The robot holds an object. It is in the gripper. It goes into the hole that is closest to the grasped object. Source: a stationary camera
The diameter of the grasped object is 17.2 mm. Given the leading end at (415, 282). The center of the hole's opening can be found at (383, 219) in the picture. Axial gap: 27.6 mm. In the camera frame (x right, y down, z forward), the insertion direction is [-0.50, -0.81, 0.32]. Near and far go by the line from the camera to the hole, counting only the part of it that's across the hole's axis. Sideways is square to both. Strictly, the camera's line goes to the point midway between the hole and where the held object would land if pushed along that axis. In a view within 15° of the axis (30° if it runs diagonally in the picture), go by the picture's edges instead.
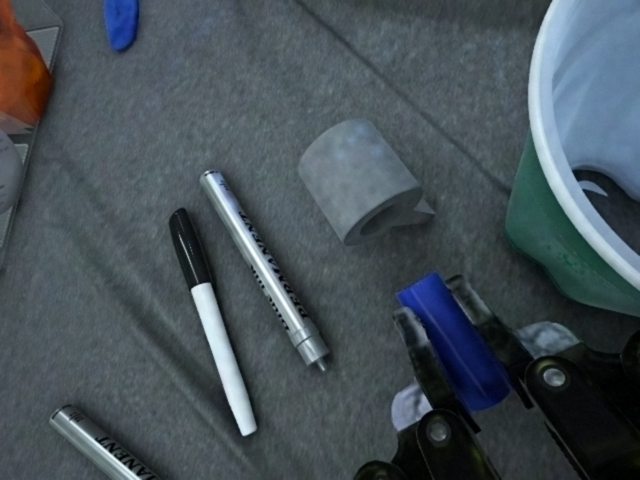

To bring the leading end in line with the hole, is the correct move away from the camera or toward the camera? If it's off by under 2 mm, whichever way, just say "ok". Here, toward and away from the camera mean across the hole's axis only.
Away
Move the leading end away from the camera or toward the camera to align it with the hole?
Away
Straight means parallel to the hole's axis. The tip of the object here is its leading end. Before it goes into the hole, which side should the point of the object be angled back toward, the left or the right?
It should be angled back toward the left.
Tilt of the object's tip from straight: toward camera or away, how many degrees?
Toward, 6°
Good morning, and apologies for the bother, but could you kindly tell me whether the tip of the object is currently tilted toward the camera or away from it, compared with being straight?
Toward
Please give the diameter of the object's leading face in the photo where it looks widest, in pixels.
48
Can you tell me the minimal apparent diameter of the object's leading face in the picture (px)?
1
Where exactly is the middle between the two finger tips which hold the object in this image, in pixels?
(436, 313)
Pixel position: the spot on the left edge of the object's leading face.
(394, 294)
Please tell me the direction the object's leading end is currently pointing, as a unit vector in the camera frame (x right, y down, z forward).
[-0.50, -0.84, 0.22]
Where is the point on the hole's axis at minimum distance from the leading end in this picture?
(424, 278)
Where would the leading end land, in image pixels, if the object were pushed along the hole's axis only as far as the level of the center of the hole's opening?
(372, 221)
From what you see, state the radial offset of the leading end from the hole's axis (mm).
7.2
